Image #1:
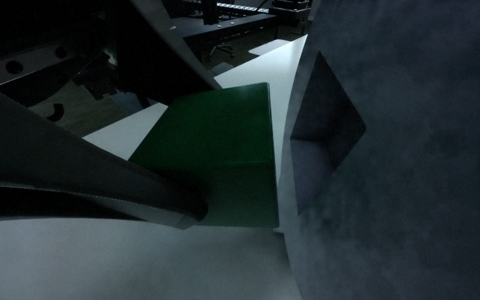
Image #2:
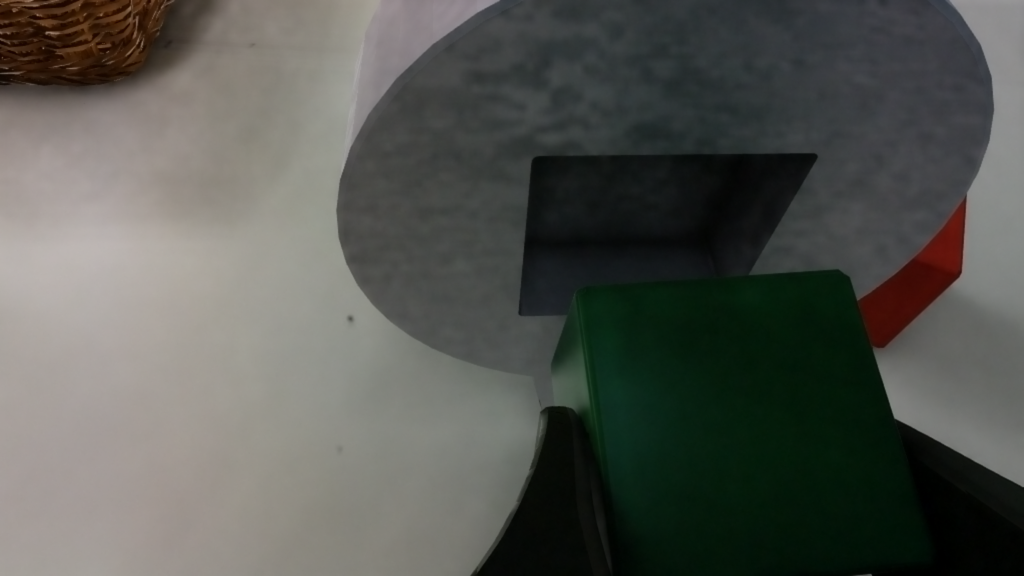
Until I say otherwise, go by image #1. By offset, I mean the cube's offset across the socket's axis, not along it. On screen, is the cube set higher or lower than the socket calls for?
lower

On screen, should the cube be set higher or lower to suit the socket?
higher

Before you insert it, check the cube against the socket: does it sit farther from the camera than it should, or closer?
Farther

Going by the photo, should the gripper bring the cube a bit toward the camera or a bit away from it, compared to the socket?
A bit toward the camera, 2.2 mm.

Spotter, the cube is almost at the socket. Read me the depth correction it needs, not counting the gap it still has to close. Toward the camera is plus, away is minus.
+2.2 mm

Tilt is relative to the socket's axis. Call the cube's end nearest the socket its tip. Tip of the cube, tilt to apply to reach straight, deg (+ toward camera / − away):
-7°

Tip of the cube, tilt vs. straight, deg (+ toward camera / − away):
7°

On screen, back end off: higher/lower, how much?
Lower, 10°
